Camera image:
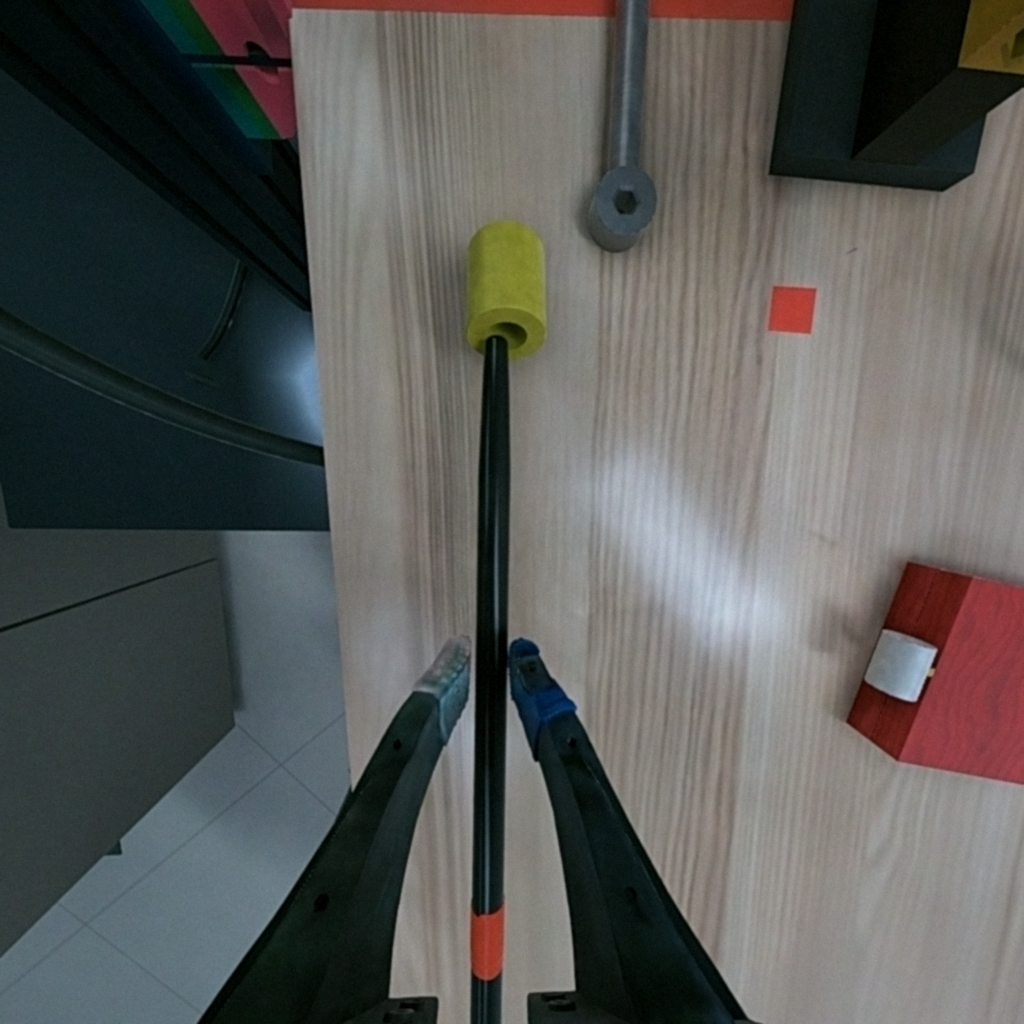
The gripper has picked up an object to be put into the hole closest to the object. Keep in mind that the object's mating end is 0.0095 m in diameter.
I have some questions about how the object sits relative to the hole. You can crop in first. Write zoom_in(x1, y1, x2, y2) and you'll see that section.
zoom_in(430, 280, 590, 440)
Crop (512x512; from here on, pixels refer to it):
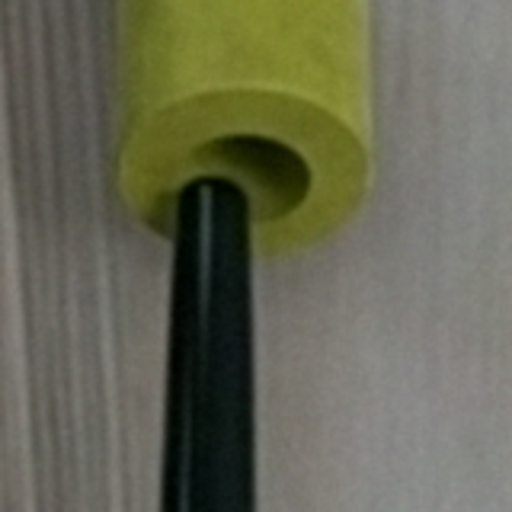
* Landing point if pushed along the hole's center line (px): [213, 181]
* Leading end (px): [213, 183]
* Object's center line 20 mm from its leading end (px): [210, 374]

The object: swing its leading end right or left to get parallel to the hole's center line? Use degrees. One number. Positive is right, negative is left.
-1.1

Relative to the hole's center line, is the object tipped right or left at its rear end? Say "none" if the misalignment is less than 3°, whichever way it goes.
none
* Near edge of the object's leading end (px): [212, 165]
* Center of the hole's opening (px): [244, 182]
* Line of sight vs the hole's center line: 53.2°

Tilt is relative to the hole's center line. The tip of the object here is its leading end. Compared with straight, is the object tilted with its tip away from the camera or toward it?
It's tilted with its tip toward the camera.

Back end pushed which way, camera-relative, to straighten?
Toward the camera.
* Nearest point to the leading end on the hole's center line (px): [244, 184]
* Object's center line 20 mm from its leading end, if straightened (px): [213, 358]
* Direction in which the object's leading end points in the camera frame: [0.02, -1.00, -0.03]
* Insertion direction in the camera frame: [-0.01, -0.98, 0.18]

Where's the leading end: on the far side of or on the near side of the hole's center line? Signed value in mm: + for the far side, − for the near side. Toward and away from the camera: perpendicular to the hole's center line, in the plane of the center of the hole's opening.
-0.1

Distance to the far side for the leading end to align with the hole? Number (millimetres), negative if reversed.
0.1
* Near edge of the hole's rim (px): [244, 133]
